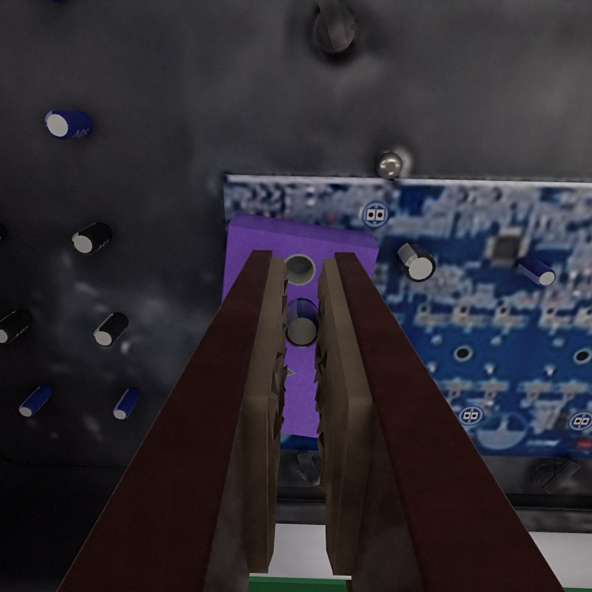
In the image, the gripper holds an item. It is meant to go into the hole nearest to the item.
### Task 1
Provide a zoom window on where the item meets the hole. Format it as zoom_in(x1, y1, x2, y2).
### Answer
zoom_in(180, 180, 380, 380)
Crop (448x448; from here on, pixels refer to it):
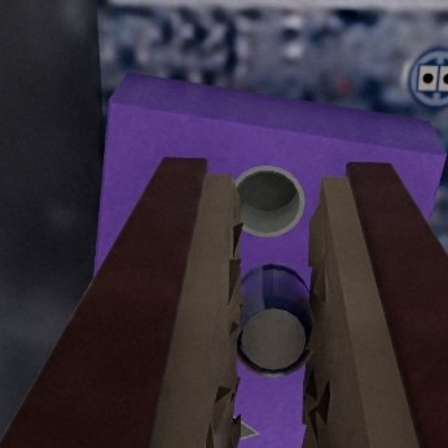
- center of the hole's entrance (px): (266, 202)
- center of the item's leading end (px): (272, 297)
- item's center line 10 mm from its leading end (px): (273, 335)
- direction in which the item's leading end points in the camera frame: [0.00, -0.24, 0.97]
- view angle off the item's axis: 16 degrees
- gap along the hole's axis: 26.4 mm
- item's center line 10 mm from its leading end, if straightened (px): (270, 359)
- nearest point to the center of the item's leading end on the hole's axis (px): (261, 314)
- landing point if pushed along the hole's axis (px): (274, 188)
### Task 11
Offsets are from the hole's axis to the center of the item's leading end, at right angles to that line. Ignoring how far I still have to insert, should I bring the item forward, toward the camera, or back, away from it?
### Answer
I should bring it back.
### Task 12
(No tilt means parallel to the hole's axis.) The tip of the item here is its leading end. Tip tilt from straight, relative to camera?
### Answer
11° away from the camera.
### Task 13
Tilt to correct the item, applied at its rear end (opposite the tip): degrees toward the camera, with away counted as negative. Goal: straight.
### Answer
-11°
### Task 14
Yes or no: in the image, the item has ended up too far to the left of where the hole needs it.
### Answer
No
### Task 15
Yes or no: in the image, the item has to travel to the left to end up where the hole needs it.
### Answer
Yes
